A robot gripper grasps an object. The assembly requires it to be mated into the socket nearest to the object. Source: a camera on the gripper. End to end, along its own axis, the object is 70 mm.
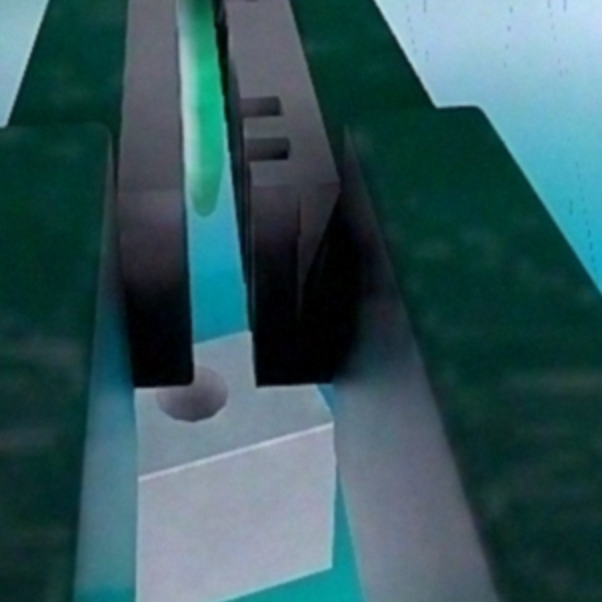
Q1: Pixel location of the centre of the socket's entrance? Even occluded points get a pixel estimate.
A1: [191, 392]

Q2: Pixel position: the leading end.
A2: [204, 223]

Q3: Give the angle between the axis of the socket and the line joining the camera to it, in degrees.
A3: 42°

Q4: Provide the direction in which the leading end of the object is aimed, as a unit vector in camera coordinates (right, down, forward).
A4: [0.03, 0.78, 0.62]

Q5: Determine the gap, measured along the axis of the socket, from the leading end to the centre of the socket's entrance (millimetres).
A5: 28 mm

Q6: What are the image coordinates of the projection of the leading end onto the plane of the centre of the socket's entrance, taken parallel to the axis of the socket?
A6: [212, 395]

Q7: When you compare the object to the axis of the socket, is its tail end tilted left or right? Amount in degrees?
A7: 0°

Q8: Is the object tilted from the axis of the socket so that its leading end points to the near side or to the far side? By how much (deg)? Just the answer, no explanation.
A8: far side, 8°

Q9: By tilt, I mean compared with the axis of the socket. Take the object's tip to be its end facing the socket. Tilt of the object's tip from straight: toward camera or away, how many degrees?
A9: Away, 8°

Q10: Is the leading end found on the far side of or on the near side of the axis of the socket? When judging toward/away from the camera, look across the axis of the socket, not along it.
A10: near side

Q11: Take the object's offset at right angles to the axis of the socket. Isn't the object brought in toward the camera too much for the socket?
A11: Yes

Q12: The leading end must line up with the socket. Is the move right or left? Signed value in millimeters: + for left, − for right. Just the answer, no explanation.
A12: 3
